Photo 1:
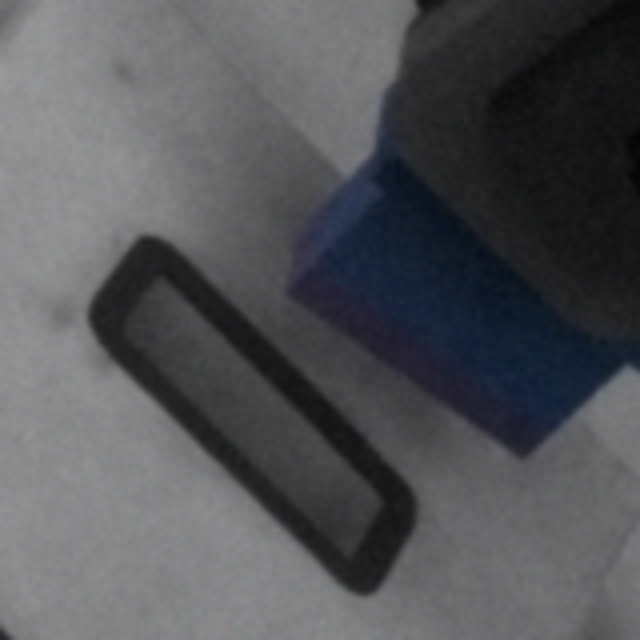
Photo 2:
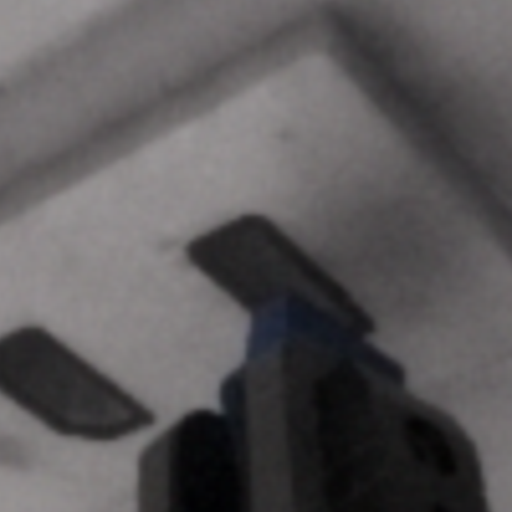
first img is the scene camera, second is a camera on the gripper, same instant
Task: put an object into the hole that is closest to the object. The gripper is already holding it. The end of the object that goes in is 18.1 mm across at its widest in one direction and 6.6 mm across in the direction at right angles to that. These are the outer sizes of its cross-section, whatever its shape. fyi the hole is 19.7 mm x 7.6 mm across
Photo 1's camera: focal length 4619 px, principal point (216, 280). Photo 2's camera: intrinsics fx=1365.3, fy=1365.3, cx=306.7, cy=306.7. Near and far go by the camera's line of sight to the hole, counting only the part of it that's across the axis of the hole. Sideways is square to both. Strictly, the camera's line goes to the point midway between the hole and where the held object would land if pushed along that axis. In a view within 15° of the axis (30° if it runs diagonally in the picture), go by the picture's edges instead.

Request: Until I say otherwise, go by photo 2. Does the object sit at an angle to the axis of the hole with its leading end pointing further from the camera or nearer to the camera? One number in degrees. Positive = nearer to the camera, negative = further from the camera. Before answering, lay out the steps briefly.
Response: If it were straight, the object would be seen about 51° from end-on
It's seen about 43° from end-on
Its tail end leans 51 - 43 = 8° nearer to the camera, so its leading end points further from the camera
So: -8
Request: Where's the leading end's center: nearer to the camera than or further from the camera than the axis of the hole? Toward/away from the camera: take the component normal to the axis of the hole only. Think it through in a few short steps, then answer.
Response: Photo 2: leading end at (329, 343), hole at (283, 290)
Photo 1: leading end at (409, 347), hole at (257, 413)
Let g be the gap along the axis, d the offset away from photo 2's camera, and s the offset to the right in photo 2
s ≈ 6.0 mm
In photo 2 it looks 5.3 mm out along the axis: 0.75 g + 0.66 d - 0.02 s = 5.3
In photo 1 it looks 9.5 mm out along the axis: 0.81 g - 0.29 d + 0.51 s = 9.5
Solving: g = 7.7 mm, d = -0.6 mm
So: nearer
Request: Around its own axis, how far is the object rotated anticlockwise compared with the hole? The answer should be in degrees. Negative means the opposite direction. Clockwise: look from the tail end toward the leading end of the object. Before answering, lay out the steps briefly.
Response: Across its leading end, its midline runs from (269, 301) to (386, 383)
Matched to the hole, that would run from (281, 293) to (375, 390)
So it's rolled about 12° anticlockwise
So: 12
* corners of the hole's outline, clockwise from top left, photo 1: (163, 265), (391, 495), (352, 564), (117, 329)
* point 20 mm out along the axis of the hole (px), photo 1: (481, 239)
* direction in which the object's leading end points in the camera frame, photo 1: [-0.60, 0.62, 0.51]
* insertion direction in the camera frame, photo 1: [-0.63, 0.51, 0.58]
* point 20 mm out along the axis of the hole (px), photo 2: (265, 428)
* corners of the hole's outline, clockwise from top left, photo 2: (204, 253), (255, 228), (358, 325), (307, 346)
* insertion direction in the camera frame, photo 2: [0.08, -0.75, 0.65]
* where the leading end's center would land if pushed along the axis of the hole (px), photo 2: (334, 292)
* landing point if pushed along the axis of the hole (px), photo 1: (324, 412)
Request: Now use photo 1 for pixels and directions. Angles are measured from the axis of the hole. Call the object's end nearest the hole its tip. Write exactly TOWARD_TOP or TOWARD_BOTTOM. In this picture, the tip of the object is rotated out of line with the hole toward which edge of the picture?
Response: TOWARD_BOTTOM
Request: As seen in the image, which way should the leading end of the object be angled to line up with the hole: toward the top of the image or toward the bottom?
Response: top
